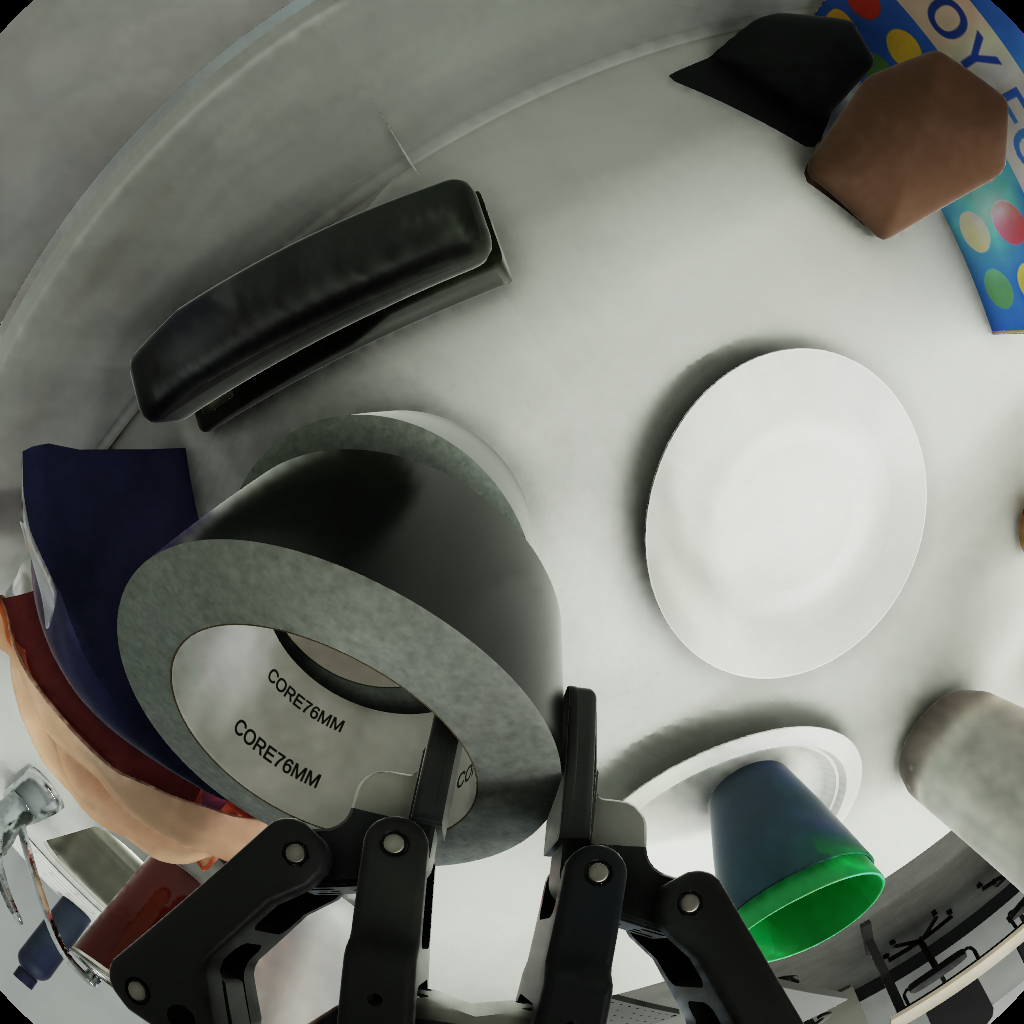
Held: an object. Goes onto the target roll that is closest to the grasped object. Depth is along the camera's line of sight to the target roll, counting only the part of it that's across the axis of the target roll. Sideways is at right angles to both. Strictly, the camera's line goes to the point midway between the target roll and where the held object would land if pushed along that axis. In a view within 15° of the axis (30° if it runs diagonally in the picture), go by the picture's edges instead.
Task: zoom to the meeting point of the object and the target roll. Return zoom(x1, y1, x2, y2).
zoom(80, 250, 700, 870)
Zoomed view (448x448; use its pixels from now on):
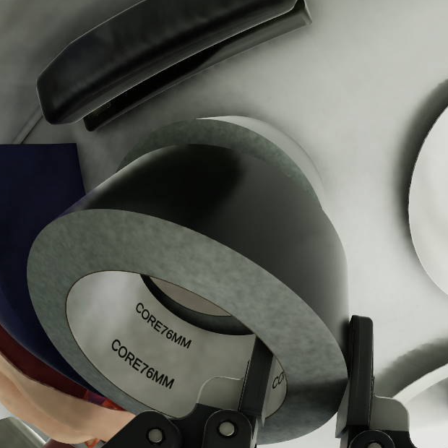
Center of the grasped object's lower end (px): (212, 273)
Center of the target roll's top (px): (205, 243)
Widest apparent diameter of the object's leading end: 260 px
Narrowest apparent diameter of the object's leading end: 197 px
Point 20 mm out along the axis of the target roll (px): (189, 261)
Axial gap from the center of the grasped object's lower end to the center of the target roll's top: 10.8 mm
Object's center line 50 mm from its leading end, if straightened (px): (164, 344)
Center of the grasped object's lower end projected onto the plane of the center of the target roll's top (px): (219, 262)
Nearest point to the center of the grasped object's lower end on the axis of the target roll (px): (197, 252)
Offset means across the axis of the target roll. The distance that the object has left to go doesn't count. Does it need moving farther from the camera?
No.
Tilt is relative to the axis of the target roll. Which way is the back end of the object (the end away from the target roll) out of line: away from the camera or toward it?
Away from the camera
